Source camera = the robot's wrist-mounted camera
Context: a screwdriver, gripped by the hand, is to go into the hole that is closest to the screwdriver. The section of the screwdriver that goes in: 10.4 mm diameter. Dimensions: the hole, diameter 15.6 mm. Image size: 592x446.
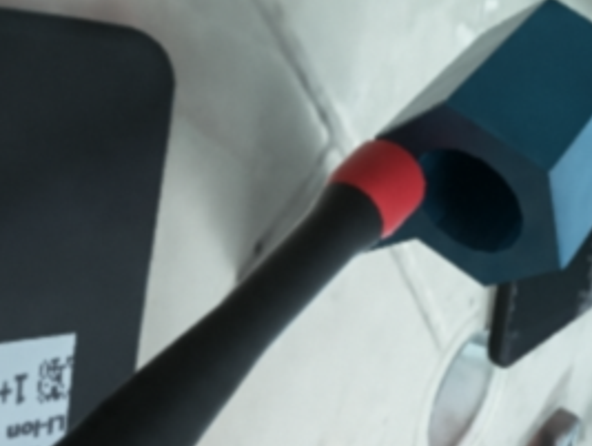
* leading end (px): x=389, y=173
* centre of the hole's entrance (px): x=466, y=201
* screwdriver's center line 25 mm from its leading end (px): x=287, y=280
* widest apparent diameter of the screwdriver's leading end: 84 px
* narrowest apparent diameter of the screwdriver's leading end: 63 px
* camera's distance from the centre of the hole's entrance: 11.0 cm
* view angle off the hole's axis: 49°
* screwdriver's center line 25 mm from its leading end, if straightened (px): x=269, y=298
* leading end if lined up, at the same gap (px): x=458, y=211
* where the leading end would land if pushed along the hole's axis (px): x=398, y=164
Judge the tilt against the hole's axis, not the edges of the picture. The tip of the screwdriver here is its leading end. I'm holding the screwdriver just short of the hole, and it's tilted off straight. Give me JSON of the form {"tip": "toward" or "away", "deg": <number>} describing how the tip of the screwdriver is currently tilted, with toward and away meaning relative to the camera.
{"tip": "away", "deg": 12}
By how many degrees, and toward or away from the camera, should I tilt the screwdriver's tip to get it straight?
12 degrees, toward the camera.
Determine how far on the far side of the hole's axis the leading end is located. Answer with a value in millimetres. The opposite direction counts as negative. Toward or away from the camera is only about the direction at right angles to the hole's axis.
3.7
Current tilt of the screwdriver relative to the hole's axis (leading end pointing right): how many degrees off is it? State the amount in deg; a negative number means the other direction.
-1
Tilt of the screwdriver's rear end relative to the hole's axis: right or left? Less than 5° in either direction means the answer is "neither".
neither
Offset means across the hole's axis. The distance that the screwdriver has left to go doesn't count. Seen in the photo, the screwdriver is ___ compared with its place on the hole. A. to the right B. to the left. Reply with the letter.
B
